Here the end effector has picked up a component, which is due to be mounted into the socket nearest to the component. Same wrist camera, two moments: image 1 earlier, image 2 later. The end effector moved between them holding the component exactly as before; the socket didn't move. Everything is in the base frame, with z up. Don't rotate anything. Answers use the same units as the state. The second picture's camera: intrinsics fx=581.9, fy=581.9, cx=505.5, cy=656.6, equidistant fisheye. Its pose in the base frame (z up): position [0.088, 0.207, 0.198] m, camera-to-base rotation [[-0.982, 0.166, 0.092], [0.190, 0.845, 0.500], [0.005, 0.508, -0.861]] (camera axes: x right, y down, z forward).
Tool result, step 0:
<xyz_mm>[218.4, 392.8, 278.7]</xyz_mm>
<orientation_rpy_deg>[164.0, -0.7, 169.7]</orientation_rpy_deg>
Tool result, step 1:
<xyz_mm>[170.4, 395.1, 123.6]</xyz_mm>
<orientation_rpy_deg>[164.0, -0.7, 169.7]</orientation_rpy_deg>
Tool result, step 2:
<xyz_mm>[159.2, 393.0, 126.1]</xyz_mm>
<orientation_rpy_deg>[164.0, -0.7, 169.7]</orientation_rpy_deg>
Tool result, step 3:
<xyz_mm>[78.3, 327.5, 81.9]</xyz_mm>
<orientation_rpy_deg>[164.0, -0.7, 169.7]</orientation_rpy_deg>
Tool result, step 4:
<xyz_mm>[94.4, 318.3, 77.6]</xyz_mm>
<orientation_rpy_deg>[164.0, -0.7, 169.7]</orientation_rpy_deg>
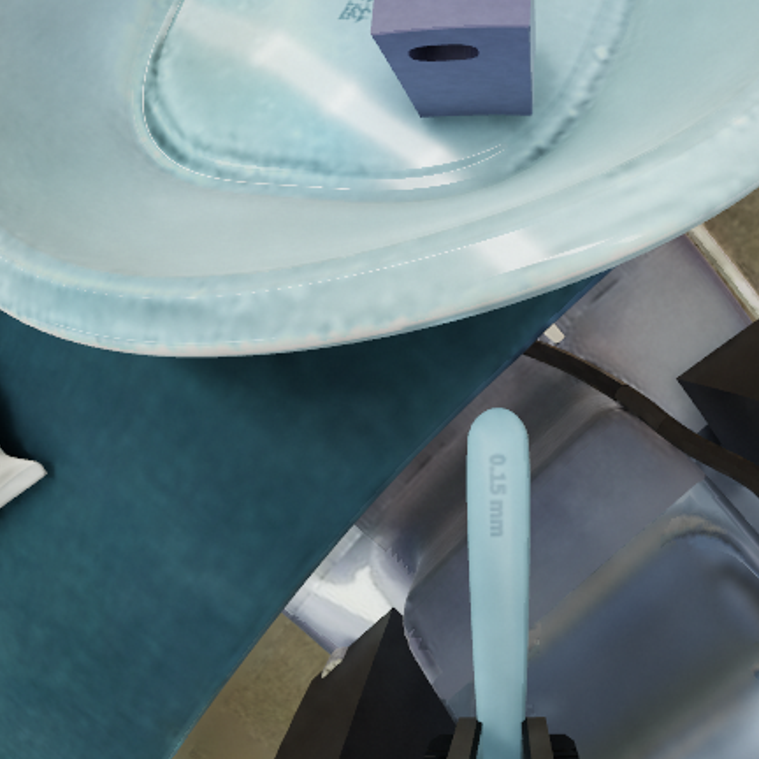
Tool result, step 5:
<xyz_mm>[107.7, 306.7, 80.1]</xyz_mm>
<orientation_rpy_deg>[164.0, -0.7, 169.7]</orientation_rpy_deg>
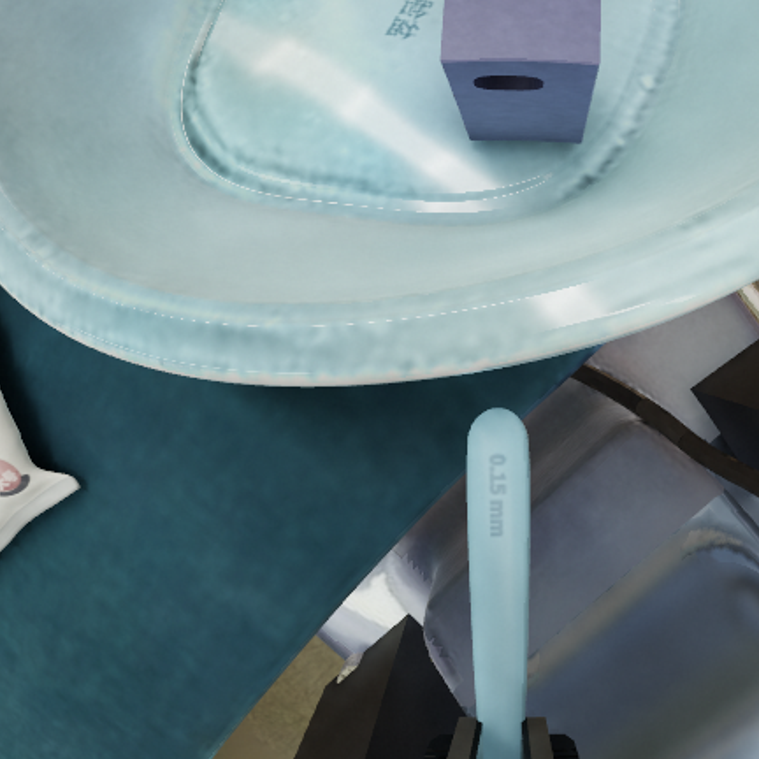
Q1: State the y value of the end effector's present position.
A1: 306.7 mm
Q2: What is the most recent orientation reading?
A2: [164.0, -0.7, 169.7]
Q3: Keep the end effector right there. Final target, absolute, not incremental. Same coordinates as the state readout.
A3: [107.7, 306.7, 80.1]
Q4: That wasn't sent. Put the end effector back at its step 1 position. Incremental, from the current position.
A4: [62.7, 88.4, 43.5]
